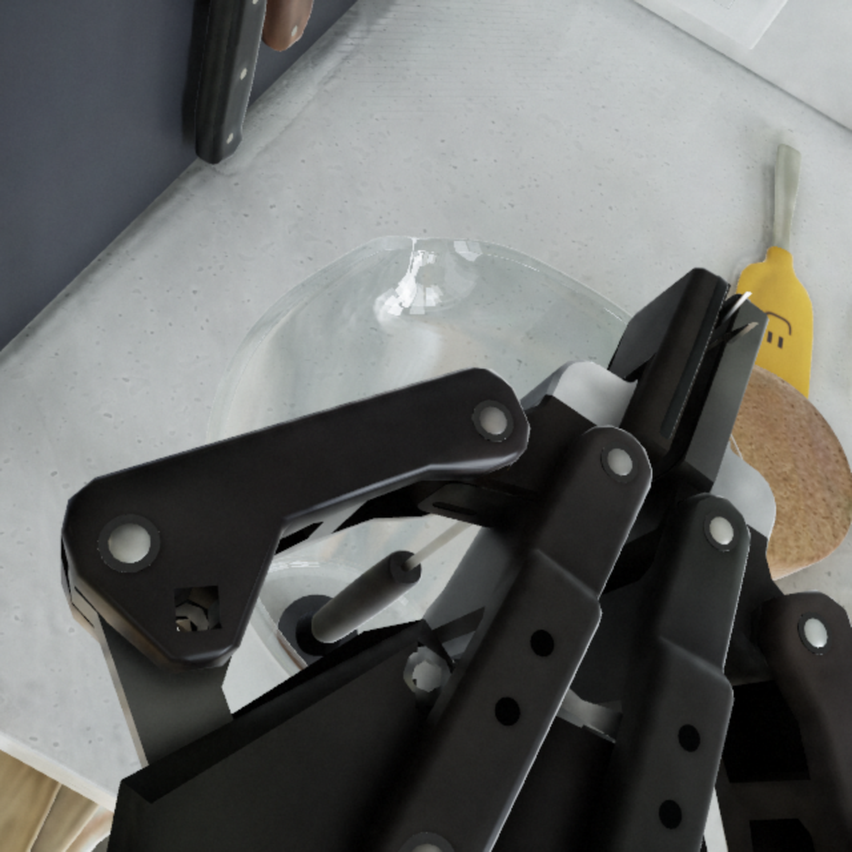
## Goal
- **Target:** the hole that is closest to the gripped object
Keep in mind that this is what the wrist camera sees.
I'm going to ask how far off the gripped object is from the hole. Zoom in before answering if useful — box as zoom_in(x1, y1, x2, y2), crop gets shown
zoom_in(270, 550, 410, 690)
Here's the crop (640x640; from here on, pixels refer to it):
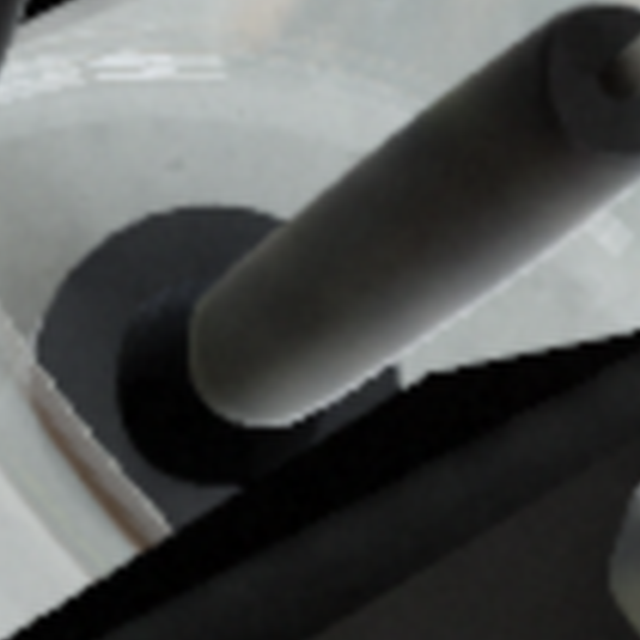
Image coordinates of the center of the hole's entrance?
(220, 382)
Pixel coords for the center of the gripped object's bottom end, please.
(255, 354)
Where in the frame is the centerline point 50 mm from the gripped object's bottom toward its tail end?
(472, 191)
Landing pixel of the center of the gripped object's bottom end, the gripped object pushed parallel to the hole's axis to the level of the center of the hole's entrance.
(246, 366)
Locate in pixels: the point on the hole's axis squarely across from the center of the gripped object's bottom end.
(228, 370)
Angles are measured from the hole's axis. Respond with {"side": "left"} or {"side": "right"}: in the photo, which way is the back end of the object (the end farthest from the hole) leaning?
{"side": "right"}
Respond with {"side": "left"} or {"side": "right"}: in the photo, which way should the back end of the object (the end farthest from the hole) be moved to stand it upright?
{"side": "left"}
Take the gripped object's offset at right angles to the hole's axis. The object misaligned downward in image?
No
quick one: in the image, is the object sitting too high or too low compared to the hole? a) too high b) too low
a
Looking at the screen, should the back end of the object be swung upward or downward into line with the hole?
upward
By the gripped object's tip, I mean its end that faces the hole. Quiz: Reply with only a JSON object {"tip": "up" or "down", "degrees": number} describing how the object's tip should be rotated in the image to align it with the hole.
{"tip": "down", "degrees": 4}
